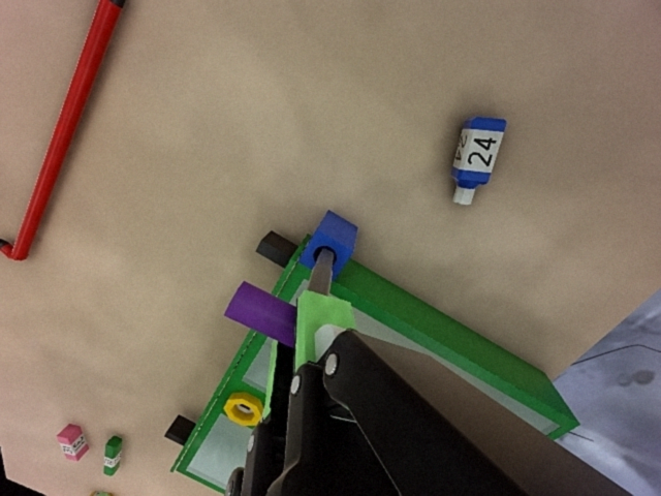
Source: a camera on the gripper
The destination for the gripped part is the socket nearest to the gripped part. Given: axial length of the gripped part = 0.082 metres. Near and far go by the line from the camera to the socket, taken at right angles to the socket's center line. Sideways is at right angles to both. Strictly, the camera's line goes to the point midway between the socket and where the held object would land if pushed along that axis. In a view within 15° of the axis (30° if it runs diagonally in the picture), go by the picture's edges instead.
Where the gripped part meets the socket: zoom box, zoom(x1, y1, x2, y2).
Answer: zoom(270, 190, 380, 300)
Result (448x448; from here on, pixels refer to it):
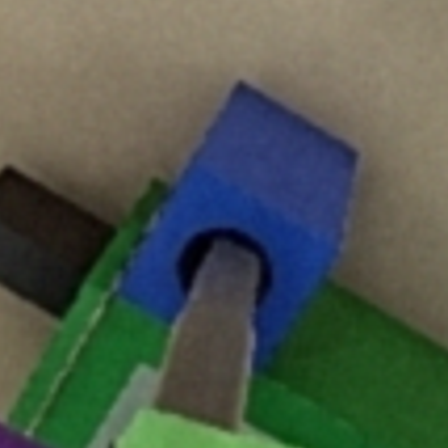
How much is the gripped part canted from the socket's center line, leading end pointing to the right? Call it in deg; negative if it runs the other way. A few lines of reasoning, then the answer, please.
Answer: Leading end at (229, 260)
30 mm back along its center line: (208, 360)
If it were straight, that would be at (194, 349)
The difference has a component of 16.9 px to the right
At about 7.25 px/mm, that's 16.9 / 7.25 = 2.3 mm
Its tail end leans asin(2.3 / 30) = 4° that way, so its leading end points to the left
Answer: -4
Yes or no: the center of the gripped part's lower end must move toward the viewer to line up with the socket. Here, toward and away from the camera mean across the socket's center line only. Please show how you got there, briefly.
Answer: Leading end at (229, 260), socket at (224, 272)
Gap along the axis ≈ 1.5 mm
Pushed straight in, it lands at (231, 256)
Its miss has a component of 17.7 px toward the viewer
Scale that way ≈ 5.52 px/mm
Offset = 17.7 / 5.52 = 3.2 mm
Answer: no
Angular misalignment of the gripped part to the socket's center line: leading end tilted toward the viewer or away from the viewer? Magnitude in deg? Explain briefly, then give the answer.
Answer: If it were straight, the gripped part would be seen about 26° from end-on
It's seen about 28° from end-on
Its tail end leans 28 - 26 = 2° away from the viewer, so its leading end points toward the viewer
Answer: toward, 2°
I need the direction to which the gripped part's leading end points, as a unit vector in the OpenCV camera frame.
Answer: [0.09, -0.44, 0.90]
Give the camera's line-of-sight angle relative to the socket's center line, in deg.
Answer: 27°
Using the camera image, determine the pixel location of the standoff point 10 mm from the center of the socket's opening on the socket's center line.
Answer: (213, 299)
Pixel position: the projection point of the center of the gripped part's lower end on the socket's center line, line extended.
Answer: (223, 276)
